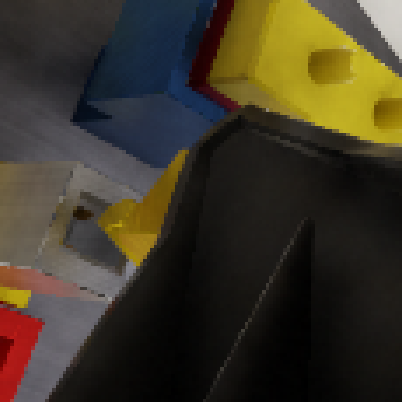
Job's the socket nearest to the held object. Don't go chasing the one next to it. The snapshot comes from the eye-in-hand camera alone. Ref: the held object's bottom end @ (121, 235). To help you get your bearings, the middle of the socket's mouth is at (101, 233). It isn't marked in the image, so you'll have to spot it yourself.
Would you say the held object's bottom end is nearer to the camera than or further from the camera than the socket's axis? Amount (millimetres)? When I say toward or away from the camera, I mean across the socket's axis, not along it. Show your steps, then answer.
Leading end at (121, 235), socket at (101, 233)
Gap along the axis ≈ 3.1 mm
Pushed straight in, it lands at (112, 234)
Its miss has a component of 10.3 px further from the camera
Scale that way ≈ 4.39 px/mm
Offset = 10.3 / 4.39 = 2.3 mm
Answer: 2.3 mm further
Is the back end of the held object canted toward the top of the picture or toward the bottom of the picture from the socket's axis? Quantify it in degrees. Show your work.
Leading end at (121, 235)
10 mm back along its center line: (153, 234)
If it were straight, that would be at (153, 237)
The difference has a component of 3.2 px toward the top of the picture
At about 5.58 px/mm, that's 3.2 / 5.58 = 0.6 mm
Its back end leans asin(0.6 / 10) = 3° that way, so its leading end points toward the bottom of the picture
Answer: 3° up
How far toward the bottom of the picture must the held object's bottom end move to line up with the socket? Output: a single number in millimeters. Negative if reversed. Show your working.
Leading end at (121, 235), socket at (101, 233)
Gap along the axis ≈ 3.1 mm
Pushed straight in, it lands at (112, 234)
Its miss has a component of 0.3 px toward the bottom of the picture
Scale that way ≈ 5.34 px/mm
Offset = 0.3 / 5.34 = 0.1 mm
Answer: -0.1
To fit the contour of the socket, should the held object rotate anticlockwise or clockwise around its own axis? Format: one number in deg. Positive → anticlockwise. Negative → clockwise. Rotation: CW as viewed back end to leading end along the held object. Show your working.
Across its leading end, its midline runs from (113, 246) to (129, 224)
Matched to the socket, that would run from (116, 249) to (126, 222)
So it's rolled about 21° clockwise
Answer: 21
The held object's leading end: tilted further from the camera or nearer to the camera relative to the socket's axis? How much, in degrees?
1° further
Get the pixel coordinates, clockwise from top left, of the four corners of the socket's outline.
(82, 193), (139, 221), (120, 273), (60, 247)
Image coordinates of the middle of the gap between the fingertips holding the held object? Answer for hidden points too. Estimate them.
(316, 169)
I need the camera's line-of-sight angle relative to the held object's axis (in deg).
35
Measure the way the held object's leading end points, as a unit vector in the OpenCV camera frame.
[-0.75, 0.17, 0.64]
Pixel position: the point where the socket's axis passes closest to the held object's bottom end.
(111, 234)
